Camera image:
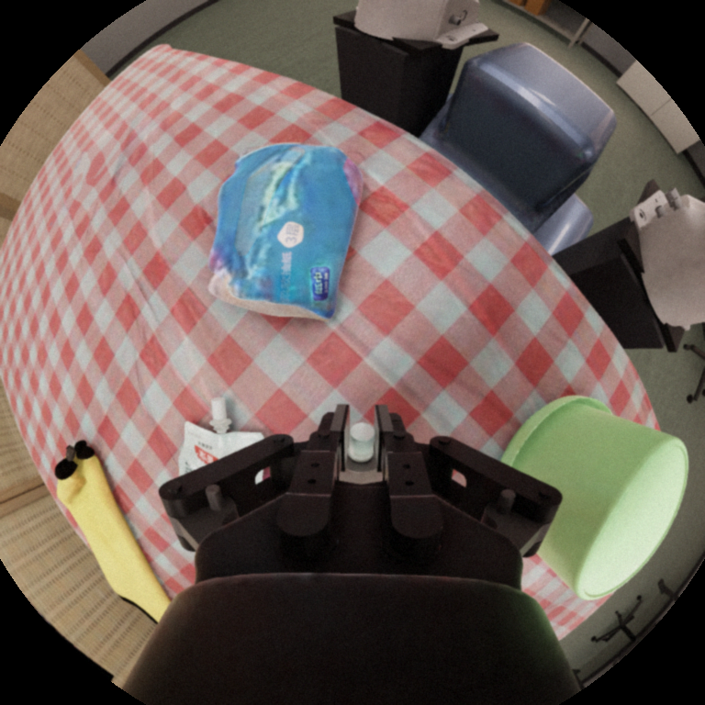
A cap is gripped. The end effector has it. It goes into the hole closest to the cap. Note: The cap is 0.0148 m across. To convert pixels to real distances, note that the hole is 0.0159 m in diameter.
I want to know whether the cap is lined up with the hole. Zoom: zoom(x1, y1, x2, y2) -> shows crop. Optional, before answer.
zoom(300, 400, 400, 500)
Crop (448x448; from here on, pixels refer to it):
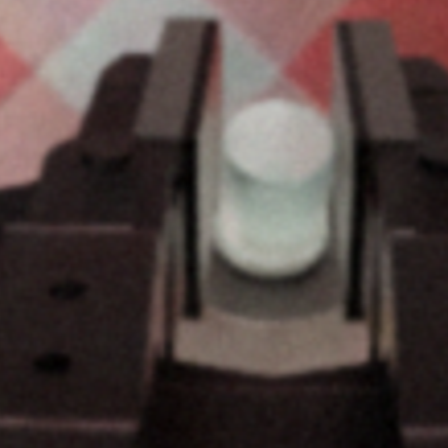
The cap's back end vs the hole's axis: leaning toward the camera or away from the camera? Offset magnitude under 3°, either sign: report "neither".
Toward
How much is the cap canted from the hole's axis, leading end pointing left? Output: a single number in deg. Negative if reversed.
1
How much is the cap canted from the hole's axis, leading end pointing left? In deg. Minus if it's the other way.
1
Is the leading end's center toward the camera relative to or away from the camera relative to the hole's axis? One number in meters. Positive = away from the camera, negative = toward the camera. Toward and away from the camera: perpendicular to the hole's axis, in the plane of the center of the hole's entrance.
0.0006
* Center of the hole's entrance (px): (273, 241)
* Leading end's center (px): (271, 232)
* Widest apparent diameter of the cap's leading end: 113 px
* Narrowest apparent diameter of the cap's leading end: 88 px
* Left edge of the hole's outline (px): (212, 238)
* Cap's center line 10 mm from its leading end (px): (275, 185)
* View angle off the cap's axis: 37°
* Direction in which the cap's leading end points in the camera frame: [-0.03, 0.84, 0.54]
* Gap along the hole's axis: 0.0010 m
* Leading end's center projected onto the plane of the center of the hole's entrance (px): (271, 237)
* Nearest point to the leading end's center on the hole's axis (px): (273, 235)
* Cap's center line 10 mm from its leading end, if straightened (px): (273, 178)
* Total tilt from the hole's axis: 7°
